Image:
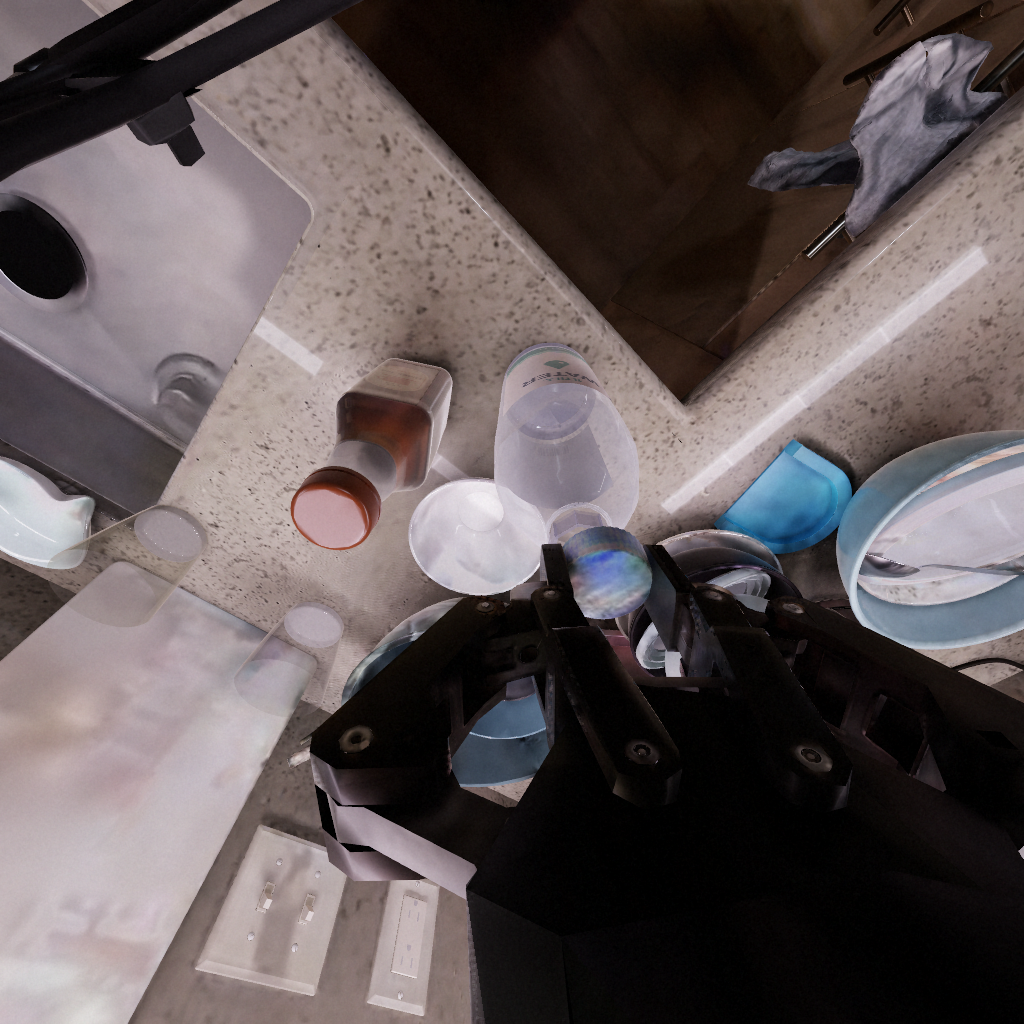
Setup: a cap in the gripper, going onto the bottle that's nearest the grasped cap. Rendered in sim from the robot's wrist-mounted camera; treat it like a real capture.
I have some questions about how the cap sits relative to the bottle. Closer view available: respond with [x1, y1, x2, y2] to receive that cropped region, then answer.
[520, 470, 700, 650]
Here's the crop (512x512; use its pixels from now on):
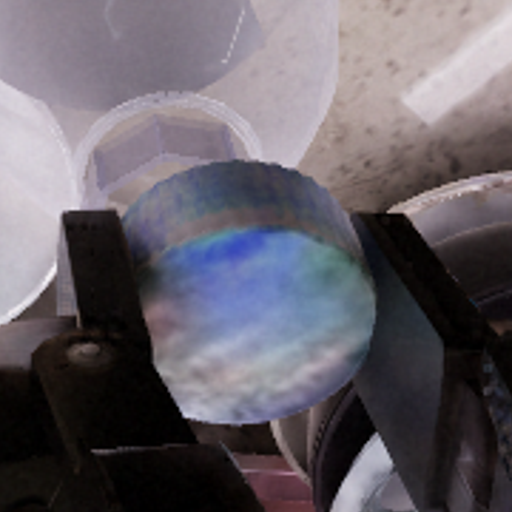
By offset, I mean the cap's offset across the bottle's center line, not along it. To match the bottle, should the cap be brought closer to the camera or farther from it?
Farther
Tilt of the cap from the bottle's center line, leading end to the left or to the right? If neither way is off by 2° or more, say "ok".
ok
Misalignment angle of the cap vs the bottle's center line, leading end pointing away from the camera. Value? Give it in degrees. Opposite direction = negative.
-1
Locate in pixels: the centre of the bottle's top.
(179, 232)
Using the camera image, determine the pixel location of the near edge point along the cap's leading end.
(205, 160)
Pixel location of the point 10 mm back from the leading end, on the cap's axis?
(241, 311)
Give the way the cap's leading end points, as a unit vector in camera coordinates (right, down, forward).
[0.01, -0.52, 0.85]
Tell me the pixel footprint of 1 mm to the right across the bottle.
7.0
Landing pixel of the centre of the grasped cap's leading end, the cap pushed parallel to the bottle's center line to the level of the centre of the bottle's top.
(212, 202)
